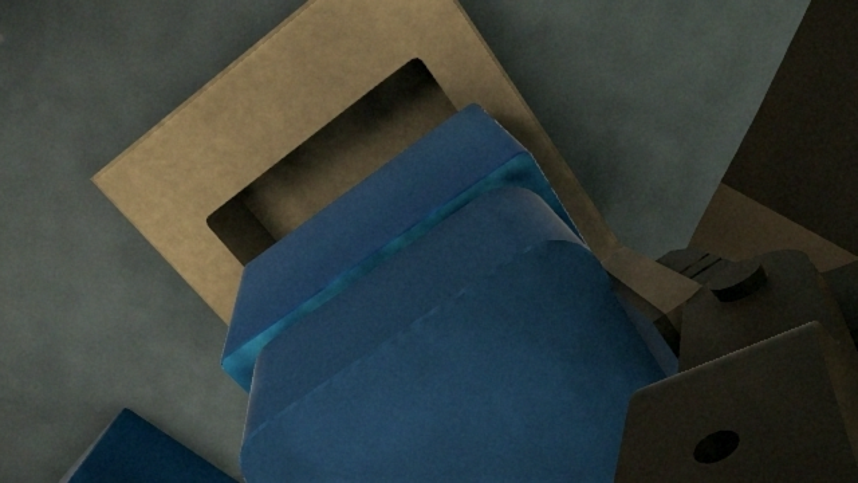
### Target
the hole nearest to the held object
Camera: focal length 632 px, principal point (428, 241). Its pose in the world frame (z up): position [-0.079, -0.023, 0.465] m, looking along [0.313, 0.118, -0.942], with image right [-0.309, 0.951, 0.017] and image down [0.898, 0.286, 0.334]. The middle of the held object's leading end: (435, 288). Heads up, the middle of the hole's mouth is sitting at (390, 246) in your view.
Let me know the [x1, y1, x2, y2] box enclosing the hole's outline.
[201, 54, 571, 405]

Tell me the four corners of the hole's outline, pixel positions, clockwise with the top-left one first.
(201, 219), (417, 54), (571, 272), (367, 405)

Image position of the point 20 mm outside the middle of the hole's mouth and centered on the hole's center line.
(386, 278)

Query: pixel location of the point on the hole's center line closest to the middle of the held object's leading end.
(388, 257)

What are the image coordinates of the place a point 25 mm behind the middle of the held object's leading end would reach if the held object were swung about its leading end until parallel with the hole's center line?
(439, 338)

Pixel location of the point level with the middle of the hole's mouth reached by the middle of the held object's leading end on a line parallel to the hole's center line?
(434, 275)

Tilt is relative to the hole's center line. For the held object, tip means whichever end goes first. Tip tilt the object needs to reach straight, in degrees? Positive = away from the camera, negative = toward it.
+4°

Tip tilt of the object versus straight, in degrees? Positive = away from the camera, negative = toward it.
-4°

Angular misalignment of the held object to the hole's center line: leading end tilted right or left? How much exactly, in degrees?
Left, 8°

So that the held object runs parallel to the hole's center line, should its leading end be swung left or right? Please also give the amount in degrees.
Right, 8°

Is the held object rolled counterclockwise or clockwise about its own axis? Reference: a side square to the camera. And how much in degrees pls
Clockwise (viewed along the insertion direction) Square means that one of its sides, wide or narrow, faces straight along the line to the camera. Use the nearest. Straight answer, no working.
Counterclockwise, 17°

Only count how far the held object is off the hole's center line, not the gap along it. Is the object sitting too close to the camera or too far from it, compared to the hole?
Too far

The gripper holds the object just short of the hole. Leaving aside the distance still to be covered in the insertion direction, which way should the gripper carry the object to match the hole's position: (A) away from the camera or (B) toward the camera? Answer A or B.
B

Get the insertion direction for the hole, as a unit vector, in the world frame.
[0.00, 0.00, -1.00]

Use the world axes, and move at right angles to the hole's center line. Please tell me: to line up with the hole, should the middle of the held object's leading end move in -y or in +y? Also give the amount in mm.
-y, 12.9 mm

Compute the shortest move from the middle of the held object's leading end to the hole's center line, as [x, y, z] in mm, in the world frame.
[-4.1, -12.9, 0.0]

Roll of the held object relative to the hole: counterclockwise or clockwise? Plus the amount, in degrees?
Clockwise, 2°

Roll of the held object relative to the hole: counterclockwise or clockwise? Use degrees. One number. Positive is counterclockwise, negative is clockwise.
-2

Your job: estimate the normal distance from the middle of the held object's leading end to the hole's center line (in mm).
13.5 mm
